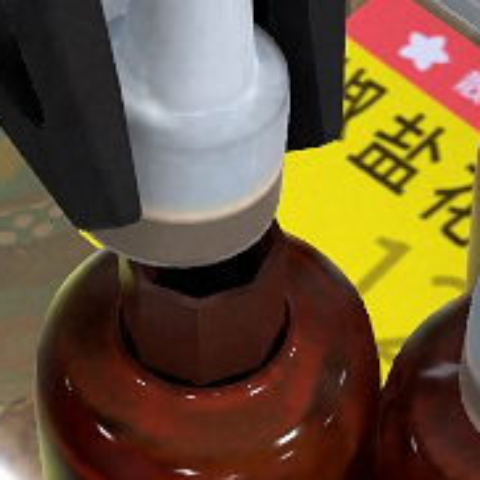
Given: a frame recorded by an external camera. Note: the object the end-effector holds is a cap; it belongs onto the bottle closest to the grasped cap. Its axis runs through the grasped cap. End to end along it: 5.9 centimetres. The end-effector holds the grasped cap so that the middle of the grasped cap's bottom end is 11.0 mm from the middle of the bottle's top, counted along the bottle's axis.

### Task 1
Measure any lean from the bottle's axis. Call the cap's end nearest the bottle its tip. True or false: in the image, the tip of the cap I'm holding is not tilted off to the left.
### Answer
False
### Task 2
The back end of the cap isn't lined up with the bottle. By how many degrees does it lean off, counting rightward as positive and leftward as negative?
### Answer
+5°
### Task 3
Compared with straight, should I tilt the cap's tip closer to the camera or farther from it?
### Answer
Farther from the camera.
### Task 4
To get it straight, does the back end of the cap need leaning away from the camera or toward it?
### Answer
Toward the camera
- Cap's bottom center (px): [172, 191]
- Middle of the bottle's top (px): [201, 238]
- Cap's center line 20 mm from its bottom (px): [182, 77]
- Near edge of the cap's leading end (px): [176, 270]
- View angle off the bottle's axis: 36°
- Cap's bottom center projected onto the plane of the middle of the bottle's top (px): [174, 241]
